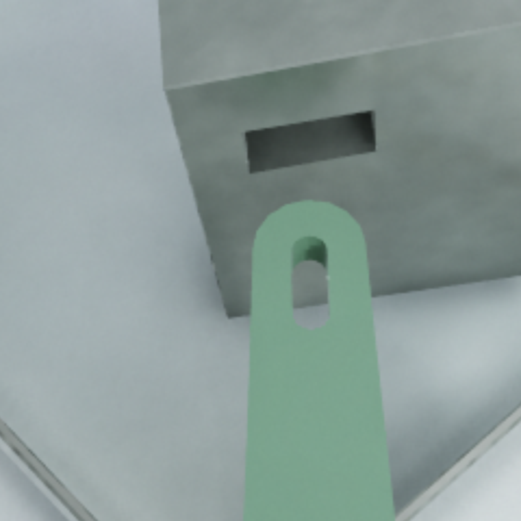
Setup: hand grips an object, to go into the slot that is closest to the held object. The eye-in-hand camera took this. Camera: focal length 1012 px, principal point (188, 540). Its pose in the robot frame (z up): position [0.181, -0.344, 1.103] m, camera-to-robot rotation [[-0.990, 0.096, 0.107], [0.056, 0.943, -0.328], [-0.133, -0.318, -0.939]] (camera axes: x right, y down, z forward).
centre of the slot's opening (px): (309, 142)
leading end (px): (307, 213)
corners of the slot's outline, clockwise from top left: (241, 132), (375, 109), (376, 152), (249, 173)
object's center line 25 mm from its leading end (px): (311, 326)
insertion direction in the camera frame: [-0.06, -0.94, 0.33]
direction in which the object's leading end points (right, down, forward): [0.01, -0.94, 0.33]
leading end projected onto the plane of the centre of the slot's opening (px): (300, 149)

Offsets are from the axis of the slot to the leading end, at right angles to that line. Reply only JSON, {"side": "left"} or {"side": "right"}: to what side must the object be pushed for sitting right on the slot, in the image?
{"side": "right"}

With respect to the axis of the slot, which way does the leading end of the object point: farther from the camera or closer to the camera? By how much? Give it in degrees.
1 degree farther

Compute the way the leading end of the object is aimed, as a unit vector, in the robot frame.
[-0.07, -1.00, -0.01]

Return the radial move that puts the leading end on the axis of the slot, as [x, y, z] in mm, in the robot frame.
[-2.0, 0.0, 1.6]

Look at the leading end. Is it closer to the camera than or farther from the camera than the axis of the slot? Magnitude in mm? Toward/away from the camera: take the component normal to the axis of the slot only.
1.5 mm farther

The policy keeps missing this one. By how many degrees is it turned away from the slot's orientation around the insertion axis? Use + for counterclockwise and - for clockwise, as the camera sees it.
-4°

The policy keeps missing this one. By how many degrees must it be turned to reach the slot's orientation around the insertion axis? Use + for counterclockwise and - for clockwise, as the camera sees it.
4°

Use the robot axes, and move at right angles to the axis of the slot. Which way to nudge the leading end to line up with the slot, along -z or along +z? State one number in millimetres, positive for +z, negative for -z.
1.6

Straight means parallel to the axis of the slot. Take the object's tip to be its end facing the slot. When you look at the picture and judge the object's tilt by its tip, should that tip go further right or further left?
The tip should go further left.

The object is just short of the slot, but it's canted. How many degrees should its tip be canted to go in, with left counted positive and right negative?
+4°

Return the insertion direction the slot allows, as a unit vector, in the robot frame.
[0.00, -1.00, 0.00]
